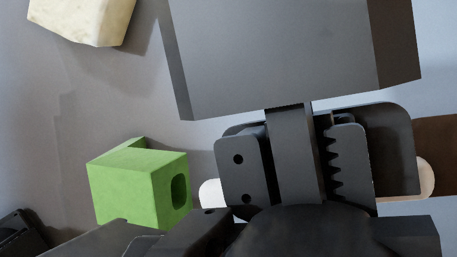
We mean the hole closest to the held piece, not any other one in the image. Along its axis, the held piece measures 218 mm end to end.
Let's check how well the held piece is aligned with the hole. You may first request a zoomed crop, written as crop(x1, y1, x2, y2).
crop(150, 150, 250, 250)
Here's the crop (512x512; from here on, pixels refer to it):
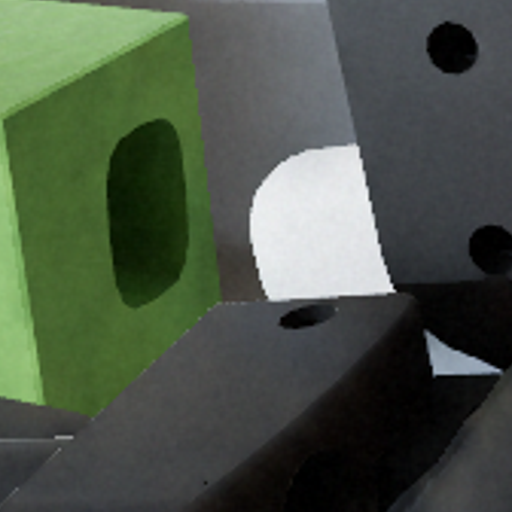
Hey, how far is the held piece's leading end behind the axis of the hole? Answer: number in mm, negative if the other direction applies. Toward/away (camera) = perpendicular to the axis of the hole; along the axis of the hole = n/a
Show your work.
Leading end at (261, 248), hole at (148, 212)
Gap along the axis ≈ 11.1 mm
Pushed straight in, it lands at (180, 234)
Its miss has a component of 34.9 px away from the viewer
Scale that way ≈ 5.11 px/mm
Offset = 34.9 / 5.11 = 6.8 mm
Answer: 6.8
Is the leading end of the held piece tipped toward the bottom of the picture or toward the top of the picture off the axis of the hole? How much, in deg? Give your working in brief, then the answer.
Leading end at (261, 248)
10 mm back along its center line: (343, 240)
If it were straight, that would be at (337, 262)
The difference has a component of 21.9 px toward the top of the picture
At about 9.32 px/mm, that's 21.9 / 9.32 = 2.3 mm
Its back end leans asin(2.3 / 10) = 13° that way, so its leading end points toward the bottom of the picture
Answer: down, 13 degrees
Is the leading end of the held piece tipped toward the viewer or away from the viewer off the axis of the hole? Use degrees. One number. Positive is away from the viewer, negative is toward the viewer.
-6
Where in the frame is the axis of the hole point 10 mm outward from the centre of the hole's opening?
(222, 225)
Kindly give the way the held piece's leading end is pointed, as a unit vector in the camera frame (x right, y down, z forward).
[-0.93, 0.15, 0.33]
